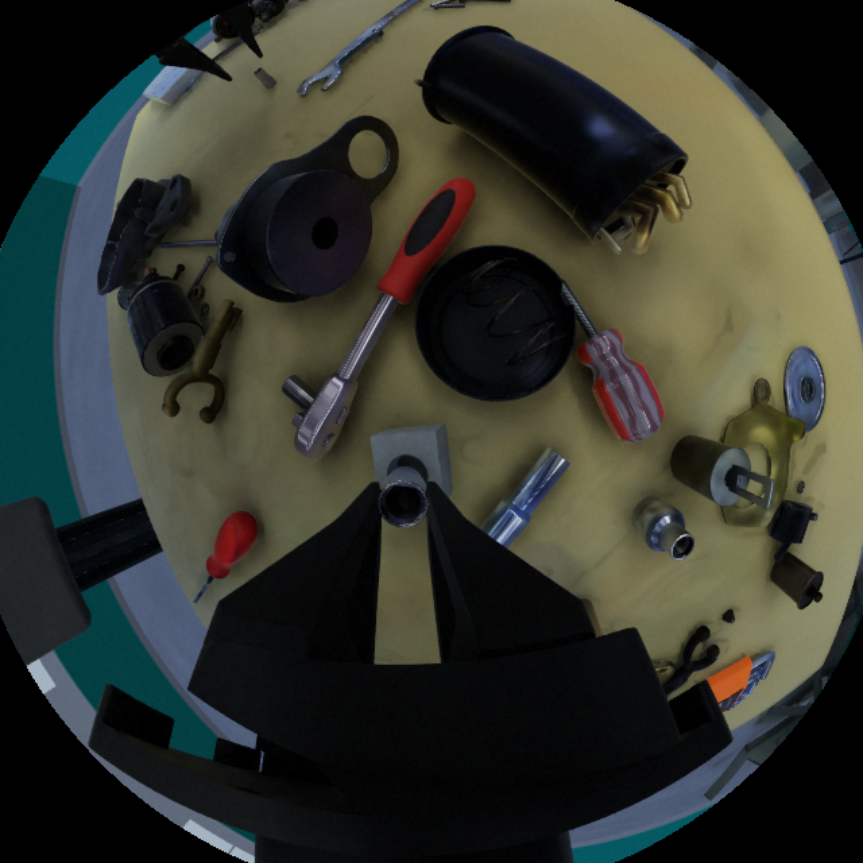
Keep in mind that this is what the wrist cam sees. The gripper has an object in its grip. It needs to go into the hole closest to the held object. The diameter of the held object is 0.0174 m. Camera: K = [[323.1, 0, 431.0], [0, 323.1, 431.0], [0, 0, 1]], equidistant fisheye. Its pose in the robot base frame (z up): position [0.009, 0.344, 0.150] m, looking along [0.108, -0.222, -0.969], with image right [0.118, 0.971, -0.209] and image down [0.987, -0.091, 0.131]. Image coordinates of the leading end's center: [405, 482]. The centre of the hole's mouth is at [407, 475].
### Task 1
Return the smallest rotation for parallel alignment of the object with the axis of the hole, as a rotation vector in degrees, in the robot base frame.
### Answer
[15, -3, 0]
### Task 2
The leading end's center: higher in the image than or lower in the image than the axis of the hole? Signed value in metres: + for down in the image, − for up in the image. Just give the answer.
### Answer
0.002
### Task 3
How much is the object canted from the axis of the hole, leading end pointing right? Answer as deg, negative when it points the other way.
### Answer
-15
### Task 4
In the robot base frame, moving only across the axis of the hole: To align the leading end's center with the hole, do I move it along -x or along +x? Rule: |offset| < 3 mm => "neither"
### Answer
neither
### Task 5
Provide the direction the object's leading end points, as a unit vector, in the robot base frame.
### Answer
[-0.05, -0.25, -0.97]
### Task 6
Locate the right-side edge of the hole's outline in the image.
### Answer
[428, 477]
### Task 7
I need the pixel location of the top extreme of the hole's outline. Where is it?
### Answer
[406, 454]
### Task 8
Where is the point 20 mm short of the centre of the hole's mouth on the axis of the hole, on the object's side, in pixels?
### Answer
[391, 490]
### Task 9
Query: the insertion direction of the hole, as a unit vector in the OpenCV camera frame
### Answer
[0.21, -0.13, 0.97]
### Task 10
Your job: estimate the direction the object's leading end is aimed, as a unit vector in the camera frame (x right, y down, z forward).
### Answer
[-0.05, -0.15, 0.99]
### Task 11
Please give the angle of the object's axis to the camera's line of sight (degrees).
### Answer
18°
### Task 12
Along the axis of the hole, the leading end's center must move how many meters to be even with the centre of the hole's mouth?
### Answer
0.003 m
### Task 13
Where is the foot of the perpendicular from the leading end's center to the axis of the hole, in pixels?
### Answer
[405, 477]
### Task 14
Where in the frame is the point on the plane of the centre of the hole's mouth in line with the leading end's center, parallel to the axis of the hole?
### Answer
[407, 480]
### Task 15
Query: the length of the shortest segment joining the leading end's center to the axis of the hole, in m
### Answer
0.002 m
